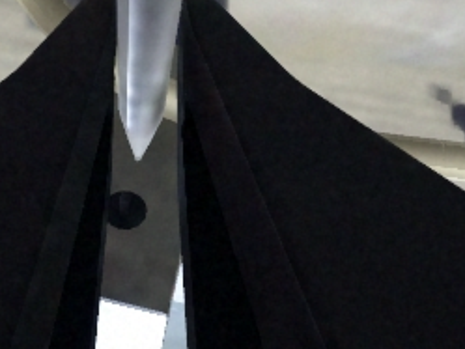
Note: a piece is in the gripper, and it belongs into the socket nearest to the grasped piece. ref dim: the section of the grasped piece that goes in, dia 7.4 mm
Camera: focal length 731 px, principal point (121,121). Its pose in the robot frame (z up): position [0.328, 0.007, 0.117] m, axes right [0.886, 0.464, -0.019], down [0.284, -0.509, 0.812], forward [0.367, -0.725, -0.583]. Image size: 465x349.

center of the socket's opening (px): (125,209)
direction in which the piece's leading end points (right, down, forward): [-0.01, 0.44, 0.90]
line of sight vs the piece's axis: 23°
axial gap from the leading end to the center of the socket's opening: 14.7 mm
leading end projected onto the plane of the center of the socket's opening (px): (135,198)
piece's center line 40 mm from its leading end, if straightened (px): (148,2)
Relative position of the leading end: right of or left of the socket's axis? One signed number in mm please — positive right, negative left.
1.9
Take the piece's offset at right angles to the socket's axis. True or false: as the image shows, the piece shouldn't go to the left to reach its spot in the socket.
False
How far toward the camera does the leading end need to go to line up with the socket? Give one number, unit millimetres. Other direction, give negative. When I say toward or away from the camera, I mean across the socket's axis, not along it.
2.8
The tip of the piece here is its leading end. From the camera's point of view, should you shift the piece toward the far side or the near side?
The near side
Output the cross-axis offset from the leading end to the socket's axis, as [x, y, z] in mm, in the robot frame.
[-1.8, -0.9, 2.7]
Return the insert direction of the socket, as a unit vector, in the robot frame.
[0.45, -0.89, 0.00]
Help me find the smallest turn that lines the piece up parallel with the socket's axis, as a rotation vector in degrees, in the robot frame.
[-9, -4, 0]
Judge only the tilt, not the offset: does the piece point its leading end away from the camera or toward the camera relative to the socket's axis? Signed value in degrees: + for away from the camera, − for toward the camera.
10
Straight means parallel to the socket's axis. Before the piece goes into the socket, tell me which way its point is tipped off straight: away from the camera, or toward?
Away
